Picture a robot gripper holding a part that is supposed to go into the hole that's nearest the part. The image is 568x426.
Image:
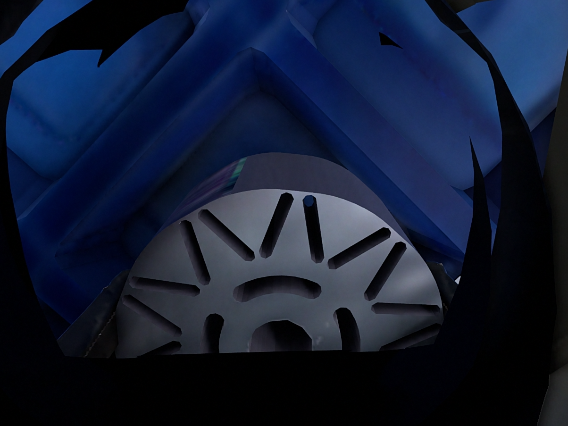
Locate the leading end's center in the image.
(282, 270)

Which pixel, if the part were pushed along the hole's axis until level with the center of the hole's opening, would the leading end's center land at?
(282, 258)

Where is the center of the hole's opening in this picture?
(262, 259)

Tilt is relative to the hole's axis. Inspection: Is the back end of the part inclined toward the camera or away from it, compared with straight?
The back end is inclined 9° away from the camera.

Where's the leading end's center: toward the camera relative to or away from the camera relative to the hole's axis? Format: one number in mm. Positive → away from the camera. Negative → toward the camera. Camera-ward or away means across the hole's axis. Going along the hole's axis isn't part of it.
-1.1

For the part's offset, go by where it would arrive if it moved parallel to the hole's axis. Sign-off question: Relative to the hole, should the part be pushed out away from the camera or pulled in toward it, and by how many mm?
Out away from the camera, 1.1 mm

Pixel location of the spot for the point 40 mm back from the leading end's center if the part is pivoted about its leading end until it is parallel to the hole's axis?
(283, 322)

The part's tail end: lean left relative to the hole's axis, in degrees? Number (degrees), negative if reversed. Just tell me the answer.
0

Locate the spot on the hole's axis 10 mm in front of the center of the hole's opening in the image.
(261, 268)

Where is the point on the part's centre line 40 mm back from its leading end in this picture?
(280, 346)

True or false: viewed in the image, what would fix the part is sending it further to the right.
False

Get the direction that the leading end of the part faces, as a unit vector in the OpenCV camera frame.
[-0.01, -0.28, 0.96]
